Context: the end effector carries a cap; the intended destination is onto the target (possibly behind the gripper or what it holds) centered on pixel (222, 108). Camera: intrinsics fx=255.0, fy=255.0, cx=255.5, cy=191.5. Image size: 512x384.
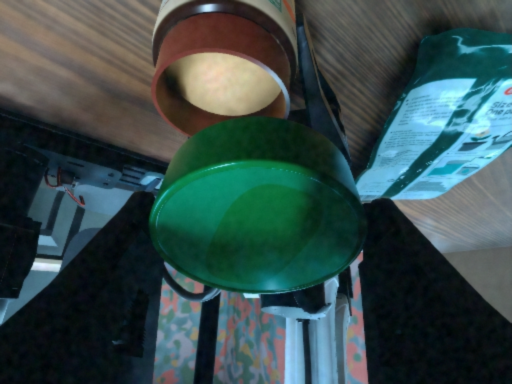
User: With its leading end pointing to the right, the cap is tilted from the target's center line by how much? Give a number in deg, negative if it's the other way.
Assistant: +2
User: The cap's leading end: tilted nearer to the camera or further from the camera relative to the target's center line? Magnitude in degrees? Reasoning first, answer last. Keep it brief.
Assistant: If it were straight, the cap would be seen about 69° from end-on
It's seen about 45° from end-on
Its tail end leans 69 - 45 = 24° nearer to the camera, so its leading end points further from the camera
=> 24° further
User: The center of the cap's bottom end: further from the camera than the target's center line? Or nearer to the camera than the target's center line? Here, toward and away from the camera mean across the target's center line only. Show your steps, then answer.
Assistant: Leading end at (258, 200), target at (222, 108)
Gap along the axis ≈ 42.6 mm
Pushed straight on, it lands at (261, 109)
Its miss has a component of 3.3 px nearer to the camera
Scale that way ≈ 1.57 px/mm
Offset = 3.3 / 1.57 = 2.1 mm
=> nearer
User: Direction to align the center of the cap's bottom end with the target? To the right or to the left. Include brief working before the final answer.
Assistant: Leading end at (258, 200), target at (222, 108)
Gap along the axis ≈ 42.6 mm
Pushed straight on, it lands at (261, 109)
Its miss has a component of 38.5 px to the right
Scale that way ≈ 2.29 px/mm
Offset = 38.5 / 2.29 = 16.8 mm
=> left
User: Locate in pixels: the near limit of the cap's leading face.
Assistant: (273, 116)
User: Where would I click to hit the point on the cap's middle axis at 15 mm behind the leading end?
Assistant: (257, 232)
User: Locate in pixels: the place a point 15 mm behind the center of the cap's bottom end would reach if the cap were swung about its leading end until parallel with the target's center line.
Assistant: (257, 240)
